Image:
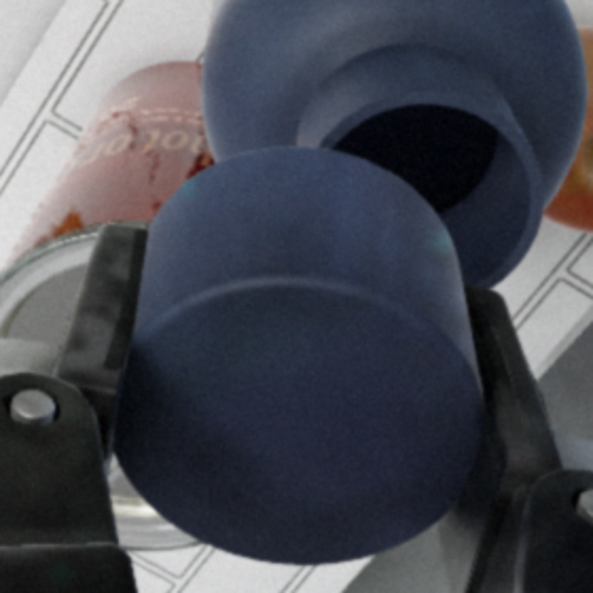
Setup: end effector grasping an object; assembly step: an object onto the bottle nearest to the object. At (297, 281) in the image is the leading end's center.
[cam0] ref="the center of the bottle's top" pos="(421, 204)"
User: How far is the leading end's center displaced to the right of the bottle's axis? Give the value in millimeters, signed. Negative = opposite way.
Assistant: -18.9

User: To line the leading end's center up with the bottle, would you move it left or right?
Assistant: Right

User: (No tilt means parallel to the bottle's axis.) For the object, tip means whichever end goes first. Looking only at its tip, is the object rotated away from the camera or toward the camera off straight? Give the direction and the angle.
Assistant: Toward the camera, 6.1°

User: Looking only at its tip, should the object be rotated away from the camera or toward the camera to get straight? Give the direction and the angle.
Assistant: Away from the camera, 6.1°

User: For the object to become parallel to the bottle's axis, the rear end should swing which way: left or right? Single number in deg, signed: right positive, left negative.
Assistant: 3.3

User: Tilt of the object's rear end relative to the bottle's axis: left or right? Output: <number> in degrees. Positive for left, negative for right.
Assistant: 3.3

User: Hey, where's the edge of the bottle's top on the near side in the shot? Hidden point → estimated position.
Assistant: (405, 91)

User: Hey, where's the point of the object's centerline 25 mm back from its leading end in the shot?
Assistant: (293, 414)

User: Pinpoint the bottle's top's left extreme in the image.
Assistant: (300, 221)

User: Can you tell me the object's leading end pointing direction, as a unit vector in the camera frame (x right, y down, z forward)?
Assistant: [0.09, -0.43, 0.90]

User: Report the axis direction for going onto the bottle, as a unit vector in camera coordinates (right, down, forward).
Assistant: [0.06, -0.32, 0.94]

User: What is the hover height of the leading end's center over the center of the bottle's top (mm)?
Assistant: 22.7 mm

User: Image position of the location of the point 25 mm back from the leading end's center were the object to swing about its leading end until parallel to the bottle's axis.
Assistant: (302, 394)

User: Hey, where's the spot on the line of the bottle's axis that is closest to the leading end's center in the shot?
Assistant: (442, 281)

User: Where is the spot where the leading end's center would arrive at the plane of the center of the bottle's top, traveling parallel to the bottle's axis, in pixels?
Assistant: (293, 204)

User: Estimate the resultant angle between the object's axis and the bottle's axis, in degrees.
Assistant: 6.9°
